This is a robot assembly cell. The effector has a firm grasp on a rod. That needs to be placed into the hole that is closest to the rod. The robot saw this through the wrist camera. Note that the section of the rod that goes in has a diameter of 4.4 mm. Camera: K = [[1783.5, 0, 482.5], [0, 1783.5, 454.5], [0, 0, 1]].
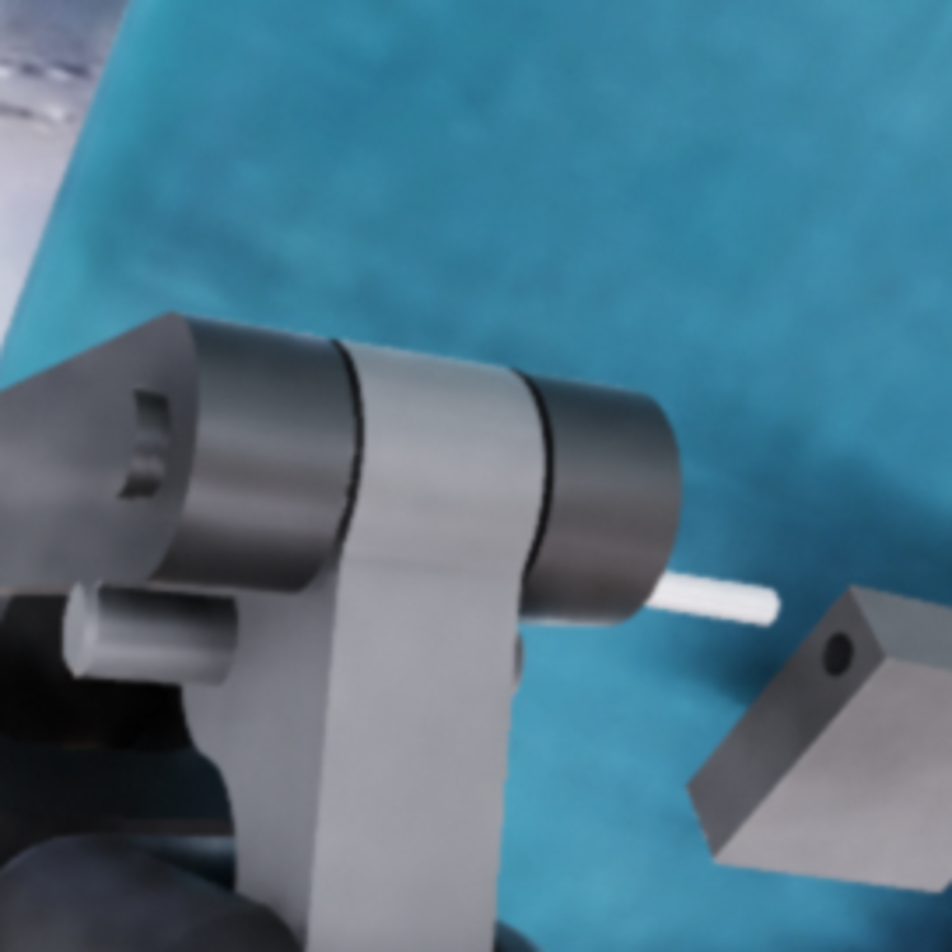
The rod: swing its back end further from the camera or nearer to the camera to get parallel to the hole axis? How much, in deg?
nearer, 4°
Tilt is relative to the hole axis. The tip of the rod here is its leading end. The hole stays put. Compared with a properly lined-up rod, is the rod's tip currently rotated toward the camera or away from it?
The tip is rotated 4° toward the camera.
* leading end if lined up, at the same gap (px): [799, 646]
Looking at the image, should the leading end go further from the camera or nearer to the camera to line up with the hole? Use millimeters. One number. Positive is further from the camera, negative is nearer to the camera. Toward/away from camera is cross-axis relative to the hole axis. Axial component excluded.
-6.7
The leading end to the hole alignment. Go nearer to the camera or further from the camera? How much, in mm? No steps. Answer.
nearer, 6.7 mm
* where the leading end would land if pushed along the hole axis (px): [809, 615]
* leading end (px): [771, 607]
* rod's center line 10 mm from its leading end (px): [700, 596]
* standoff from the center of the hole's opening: 5.9 mm
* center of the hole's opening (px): [837, 654]
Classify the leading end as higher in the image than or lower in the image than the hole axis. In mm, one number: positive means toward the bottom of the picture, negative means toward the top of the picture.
-3.9
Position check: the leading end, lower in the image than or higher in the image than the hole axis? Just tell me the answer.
higher
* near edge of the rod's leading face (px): [781, 609]
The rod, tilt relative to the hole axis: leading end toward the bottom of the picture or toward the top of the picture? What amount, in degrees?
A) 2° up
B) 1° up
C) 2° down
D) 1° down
A
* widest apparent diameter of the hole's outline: 44 px
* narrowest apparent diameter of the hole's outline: 29 px
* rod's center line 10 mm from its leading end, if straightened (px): [704, 593]
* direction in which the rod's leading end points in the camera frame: [0.90, 0.17, 0.39]
